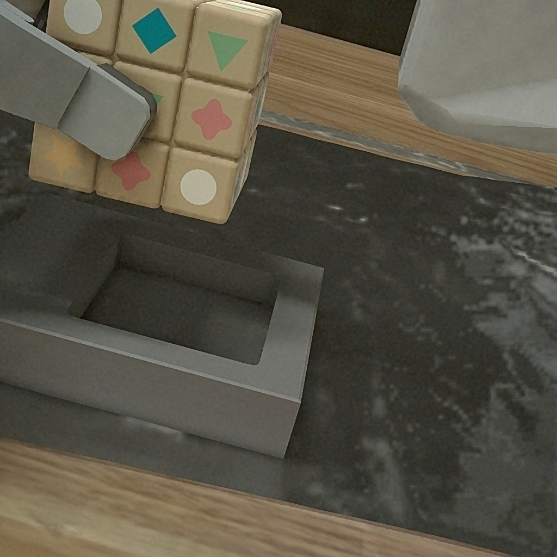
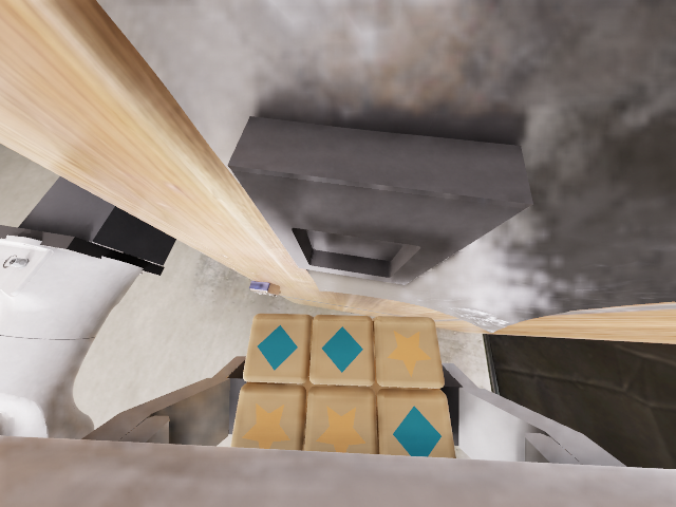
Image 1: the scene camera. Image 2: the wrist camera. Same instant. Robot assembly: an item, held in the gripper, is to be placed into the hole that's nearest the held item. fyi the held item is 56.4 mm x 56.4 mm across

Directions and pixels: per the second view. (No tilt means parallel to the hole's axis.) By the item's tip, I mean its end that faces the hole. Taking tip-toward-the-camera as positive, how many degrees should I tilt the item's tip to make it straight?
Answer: 1.6 degrees
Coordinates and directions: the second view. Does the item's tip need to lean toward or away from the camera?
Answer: It needs to lean toward the camera.
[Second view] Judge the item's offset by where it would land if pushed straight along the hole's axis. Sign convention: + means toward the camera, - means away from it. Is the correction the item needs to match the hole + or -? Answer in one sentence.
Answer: The correction is -.
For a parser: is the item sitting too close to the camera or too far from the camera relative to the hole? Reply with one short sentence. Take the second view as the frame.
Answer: It is too close to the camera.
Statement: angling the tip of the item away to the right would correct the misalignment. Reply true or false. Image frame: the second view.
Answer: true
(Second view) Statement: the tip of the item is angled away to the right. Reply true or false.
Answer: false
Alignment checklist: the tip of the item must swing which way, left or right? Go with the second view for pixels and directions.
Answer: right
